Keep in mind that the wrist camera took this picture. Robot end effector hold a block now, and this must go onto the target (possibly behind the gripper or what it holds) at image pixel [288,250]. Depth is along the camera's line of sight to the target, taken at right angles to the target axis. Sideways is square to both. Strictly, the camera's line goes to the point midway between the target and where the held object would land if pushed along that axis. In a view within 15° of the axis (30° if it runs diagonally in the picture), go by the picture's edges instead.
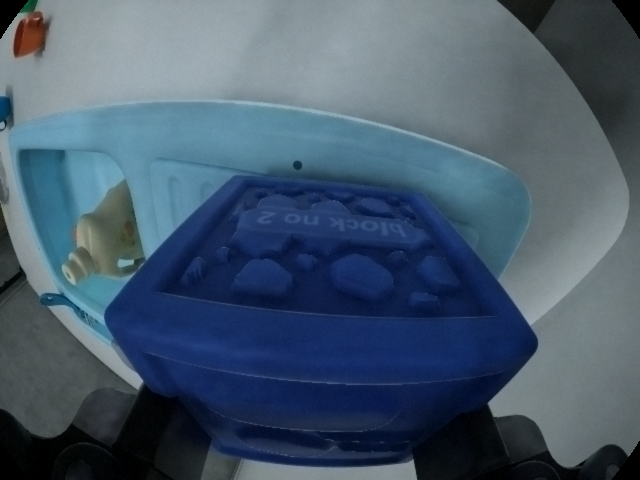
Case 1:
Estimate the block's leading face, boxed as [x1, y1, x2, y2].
[232, 173, 426, 325]
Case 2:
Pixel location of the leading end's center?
(321, 263)
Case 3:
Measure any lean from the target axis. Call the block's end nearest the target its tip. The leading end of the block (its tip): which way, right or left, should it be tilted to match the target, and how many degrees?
Right, 9°
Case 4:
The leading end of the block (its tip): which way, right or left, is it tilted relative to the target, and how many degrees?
Left, 9°
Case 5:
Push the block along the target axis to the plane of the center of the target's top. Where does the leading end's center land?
(326, 249)
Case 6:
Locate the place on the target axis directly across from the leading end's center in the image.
(280, 264)
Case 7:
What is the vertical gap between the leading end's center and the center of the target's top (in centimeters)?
0.83 cm
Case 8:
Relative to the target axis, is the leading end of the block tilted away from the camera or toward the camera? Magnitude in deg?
away, 4°
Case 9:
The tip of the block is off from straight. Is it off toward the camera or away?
away
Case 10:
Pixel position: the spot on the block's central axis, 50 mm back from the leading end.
(315, 423)
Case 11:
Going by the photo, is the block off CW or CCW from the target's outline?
It's off 4° CCW.
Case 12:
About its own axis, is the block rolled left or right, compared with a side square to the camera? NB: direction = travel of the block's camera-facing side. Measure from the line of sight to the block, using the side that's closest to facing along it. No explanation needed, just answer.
right
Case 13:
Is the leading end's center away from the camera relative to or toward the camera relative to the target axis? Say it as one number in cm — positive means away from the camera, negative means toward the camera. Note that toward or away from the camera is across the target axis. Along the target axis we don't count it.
-0.72
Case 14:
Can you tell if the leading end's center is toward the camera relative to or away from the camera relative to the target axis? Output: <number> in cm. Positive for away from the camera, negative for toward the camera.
-0.72
